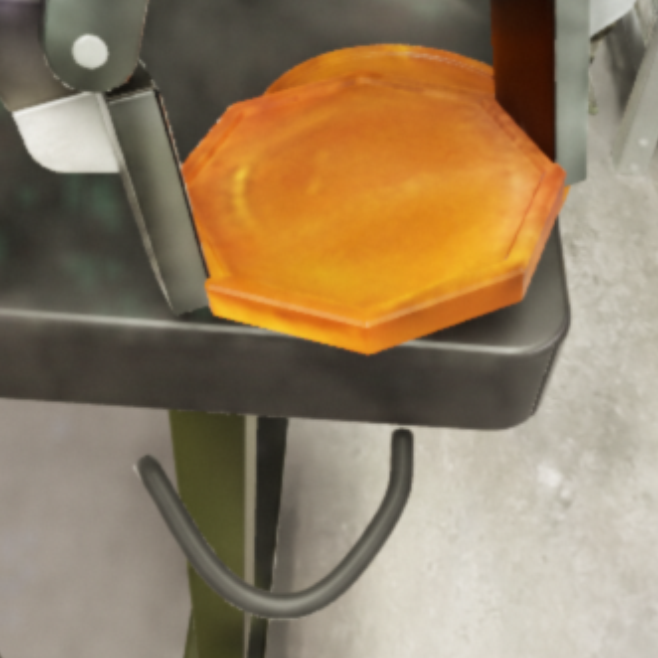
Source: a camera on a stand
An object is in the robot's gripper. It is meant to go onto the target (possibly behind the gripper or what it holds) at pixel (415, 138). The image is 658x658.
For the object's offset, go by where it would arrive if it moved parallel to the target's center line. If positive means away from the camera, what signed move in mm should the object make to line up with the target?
+34.3 mm

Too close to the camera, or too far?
Too close.

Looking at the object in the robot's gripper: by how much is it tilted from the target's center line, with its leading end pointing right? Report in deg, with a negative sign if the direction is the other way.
+9

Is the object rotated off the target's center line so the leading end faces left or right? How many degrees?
right, 9 degrees
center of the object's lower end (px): [366, 210]
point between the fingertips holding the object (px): [374, 240]
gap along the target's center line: 9.7 mm
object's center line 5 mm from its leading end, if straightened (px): [369, 189]
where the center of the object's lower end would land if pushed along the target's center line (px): [362, 250]
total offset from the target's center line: 35.1 mm
